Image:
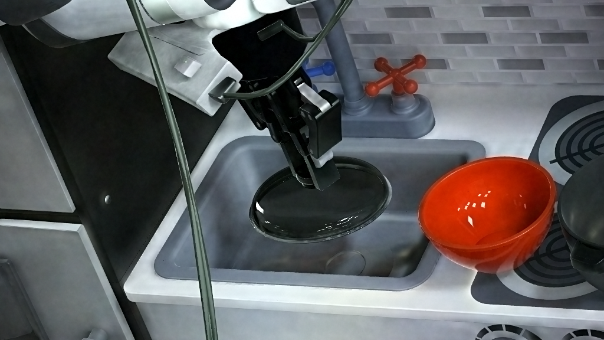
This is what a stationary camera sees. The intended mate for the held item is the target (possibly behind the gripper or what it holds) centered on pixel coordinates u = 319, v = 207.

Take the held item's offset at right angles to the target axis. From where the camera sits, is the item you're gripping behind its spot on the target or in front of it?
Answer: In front
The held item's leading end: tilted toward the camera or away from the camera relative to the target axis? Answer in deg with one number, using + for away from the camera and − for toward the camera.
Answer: -5.9
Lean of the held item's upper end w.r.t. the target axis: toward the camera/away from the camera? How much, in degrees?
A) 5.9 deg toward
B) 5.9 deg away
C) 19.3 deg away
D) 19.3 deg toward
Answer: B
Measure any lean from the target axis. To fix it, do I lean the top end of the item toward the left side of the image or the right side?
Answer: Left side
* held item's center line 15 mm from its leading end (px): [317, 189]
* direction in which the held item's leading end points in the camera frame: [0.19, 0.85, 0.50]
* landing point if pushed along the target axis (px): [324, 214]
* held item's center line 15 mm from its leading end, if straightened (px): [315, 190]
